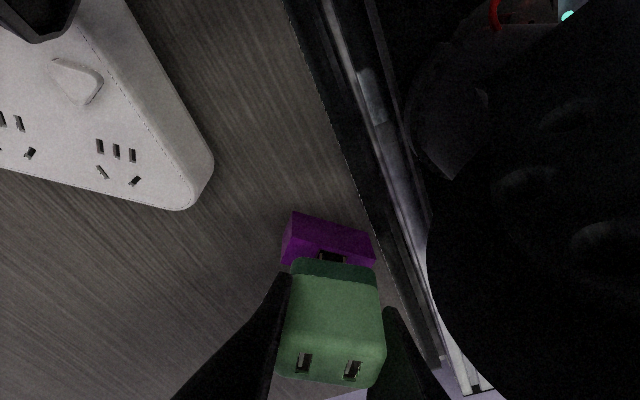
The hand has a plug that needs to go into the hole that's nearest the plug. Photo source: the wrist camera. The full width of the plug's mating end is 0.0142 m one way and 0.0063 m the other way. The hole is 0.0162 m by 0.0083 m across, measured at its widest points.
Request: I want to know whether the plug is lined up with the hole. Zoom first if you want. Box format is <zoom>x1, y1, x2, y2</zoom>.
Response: <zoom>240, 200, 390, 350</zoom>
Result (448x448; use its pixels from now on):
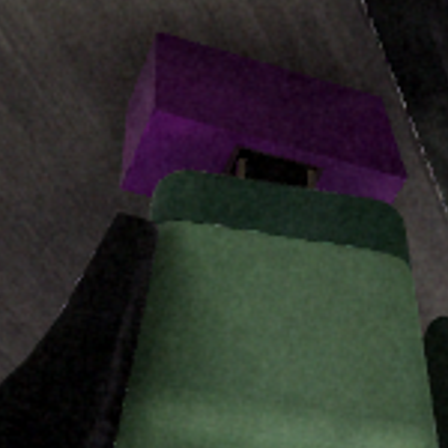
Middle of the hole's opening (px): (271, 174)
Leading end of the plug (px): (273, 174)
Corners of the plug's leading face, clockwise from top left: (238, 155), (315, 167), (308, 193), (233, 181)
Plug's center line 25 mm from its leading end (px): (270, 277)
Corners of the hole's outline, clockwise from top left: (240, 148), (318, 168), (301, 199), (225, 179)
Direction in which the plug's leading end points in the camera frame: [0.06, -0.48, 0.87]
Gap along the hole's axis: 7 mm
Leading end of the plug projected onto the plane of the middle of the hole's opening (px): (270, 151)
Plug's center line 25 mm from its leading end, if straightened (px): (288, 279)
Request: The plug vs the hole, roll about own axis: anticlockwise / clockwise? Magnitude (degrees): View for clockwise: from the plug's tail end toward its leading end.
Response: 12 degrees anticlockwise
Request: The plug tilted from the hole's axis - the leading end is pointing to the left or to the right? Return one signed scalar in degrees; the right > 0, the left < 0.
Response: 7
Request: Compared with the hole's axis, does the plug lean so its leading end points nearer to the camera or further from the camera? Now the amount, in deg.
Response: 2 degrees further
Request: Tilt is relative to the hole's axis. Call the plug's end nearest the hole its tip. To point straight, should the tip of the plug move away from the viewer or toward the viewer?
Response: toward
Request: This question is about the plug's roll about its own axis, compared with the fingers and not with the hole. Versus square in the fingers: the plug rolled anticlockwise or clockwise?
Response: Anticlockwise
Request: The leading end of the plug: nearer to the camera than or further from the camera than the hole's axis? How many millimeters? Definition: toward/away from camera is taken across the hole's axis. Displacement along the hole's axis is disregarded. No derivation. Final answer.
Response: 6 mm nearer
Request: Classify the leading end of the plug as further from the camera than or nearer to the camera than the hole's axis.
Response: Nearer
